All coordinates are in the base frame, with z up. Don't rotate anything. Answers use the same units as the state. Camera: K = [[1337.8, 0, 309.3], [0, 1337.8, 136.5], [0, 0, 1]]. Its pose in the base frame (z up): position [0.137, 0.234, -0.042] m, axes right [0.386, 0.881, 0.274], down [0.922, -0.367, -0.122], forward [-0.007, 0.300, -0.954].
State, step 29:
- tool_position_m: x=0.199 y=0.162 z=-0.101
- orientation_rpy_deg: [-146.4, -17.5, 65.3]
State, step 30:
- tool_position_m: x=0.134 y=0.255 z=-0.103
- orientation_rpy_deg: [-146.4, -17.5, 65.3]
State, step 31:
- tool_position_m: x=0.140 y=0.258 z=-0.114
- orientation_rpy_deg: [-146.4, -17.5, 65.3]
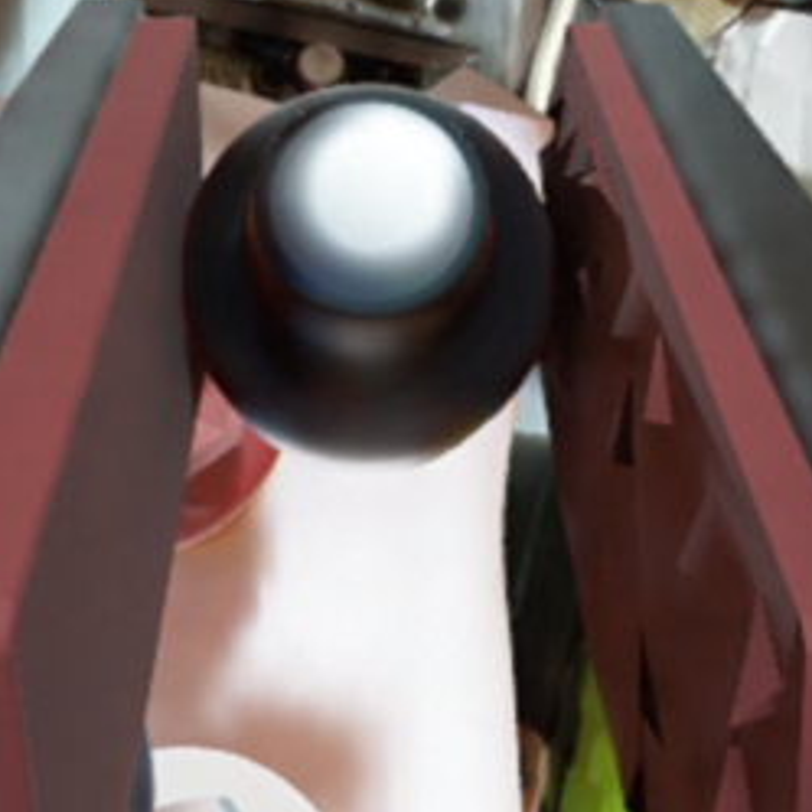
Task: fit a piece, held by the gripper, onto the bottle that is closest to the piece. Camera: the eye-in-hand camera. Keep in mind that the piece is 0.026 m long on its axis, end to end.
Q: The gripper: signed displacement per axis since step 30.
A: x=0.006 y=0.003 z=-0.011
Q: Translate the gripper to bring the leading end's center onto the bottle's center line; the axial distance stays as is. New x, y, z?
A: x=0.144 y=0.250 z=-0.114
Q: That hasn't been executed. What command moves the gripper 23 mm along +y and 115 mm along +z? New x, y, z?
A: x=0.140 y=0.281 z=0.001
